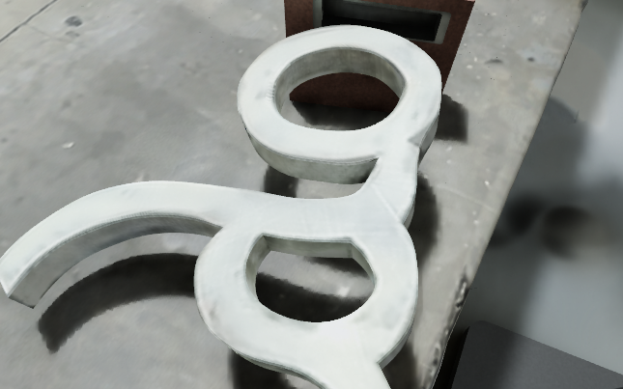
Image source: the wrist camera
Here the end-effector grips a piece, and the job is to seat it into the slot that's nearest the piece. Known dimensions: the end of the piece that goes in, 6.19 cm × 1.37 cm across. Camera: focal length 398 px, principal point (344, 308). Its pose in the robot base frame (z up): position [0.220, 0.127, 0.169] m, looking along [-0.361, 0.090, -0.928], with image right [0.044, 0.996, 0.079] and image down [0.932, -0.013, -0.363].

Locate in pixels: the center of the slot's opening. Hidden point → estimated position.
(380, 20)
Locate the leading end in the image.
(340, 37)
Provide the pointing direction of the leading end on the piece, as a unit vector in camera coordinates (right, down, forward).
[0.07, -0.93, 0.36]
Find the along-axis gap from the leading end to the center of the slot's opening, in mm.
10
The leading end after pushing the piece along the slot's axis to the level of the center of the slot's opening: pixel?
(341, 24)
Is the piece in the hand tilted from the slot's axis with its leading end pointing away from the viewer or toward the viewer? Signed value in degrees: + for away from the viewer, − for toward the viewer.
-1
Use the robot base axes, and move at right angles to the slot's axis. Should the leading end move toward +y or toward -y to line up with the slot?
+y
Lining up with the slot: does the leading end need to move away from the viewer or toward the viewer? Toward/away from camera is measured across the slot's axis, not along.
toward
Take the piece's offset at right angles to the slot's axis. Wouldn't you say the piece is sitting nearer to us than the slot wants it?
No
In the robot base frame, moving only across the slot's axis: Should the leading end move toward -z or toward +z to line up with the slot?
+z
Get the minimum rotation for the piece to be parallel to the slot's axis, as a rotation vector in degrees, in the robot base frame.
[0, -1, 0]
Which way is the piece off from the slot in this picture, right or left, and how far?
Left, 21 mm
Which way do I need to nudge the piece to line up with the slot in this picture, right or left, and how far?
Right, 21 mm
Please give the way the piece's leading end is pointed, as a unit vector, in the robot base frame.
[-0.99, 0.11, 0.01]
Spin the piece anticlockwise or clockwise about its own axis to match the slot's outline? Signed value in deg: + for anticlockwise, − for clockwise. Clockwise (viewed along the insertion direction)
-10
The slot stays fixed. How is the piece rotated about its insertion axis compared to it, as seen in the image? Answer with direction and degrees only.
counterclockwise 10 degrees
